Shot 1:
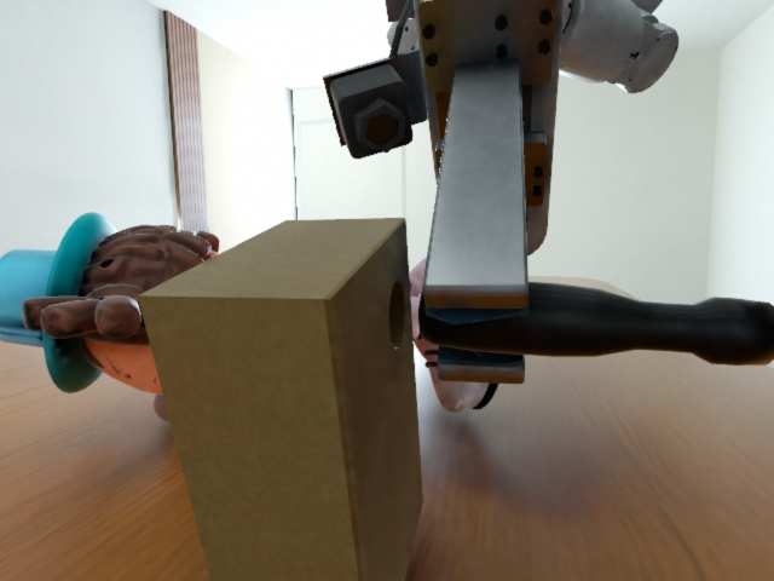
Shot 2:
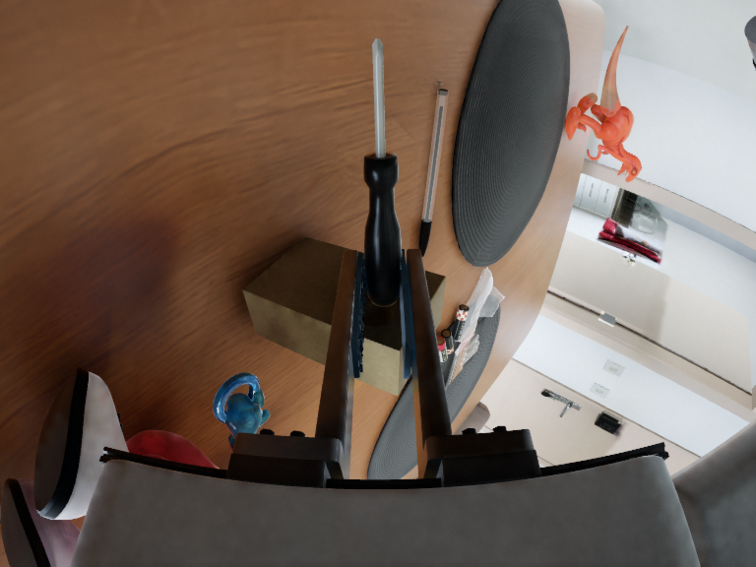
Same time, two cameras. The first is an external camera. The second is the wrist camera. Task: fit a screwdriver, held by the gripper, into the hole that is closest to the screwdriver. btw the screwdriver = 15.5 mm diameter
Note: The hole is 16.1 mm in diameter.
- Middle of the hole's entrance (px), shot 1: [397, 314]
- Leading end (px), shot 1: [419, 310]
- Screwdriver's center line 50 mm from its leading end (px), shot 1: [669, 327]
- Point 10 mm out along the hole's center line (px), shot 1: [440, 315]
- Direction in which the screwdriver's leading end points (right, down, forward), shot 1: [-0.96, -0.05, 0.27]
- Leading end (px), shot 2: [384, 300]
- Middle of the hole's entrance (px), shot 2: [375, 313]
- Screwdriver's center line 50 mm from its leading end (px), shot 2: [381, 196]
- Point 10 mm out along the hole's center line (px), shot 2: [374, 297]
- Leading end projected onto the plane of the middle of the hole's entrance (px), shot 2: [384, 310]
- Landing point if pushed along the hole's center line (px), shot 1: [393, 310]

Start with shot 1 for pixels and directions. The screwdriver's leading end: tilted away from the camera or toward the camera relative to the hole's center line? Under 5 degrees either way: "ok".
ok

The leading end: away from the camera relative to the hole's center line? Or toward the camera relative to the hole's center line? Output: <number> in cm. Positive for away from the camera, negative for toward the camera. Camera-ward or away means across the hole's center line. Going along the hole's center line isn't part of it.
-0.5

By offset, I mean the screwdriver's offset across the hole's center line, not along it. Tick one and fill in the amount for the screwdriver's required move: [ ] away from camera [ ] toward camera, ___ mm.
Away from camera, 5 mm

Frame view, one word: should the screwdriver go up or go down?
down

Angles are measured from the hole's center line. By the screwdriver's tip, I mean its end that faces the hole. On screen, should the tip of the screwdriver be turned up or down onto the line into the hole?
down

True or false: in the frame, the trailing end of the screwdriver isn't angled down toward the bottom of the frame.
False

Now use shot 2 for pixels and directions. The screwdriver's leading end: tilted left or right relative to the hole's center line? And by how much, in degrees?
0 degrees

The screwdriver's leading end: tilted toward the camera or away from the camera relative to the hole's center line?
Toward
